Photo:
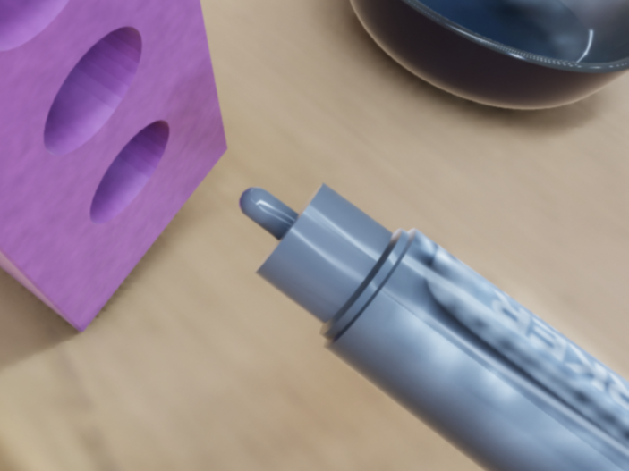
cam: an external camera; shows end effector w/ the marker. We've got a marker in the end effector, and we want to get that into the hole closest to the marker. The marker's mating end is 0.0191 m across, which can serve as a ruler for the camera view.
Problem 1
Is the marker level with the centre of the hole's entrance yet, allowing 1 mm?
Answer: no
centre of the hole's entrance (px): (94, 92)
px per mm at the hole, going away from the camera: 2.7
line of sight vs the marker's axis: 89 deg
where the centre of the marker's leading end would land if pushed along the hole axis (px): (94, 91)
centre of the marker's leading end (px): (242, 193)
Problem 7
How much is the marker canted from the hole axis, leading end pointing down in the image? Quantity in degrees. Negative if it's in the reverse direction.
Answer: -2
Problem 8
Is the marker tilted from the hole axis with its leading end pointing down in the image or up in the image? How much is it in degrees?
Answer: up, 2 deg
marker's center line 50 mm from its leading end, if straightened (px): (611, 446)
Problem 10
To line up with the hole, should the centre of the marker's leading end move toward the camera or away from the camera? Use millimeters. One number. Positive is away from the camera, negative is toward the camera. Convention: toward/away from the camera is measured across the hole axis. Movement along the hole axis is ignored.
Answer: 0.2
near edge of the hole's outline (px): (68, 74)
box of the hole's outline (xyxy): [43, 26, 141, 155]
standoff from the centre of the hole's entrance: 25.4 mm
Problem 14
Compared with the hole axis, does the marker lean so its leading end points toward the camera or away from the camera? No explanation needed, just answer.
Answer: toward
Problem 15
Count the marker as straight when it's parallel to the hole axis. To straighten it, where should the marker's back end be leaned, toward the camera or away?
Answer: It should be leaned toward the camera.
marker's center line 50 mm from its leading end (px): (581, 445)
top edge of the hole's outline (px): (137, 29)
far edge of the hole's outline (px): (116, 107)
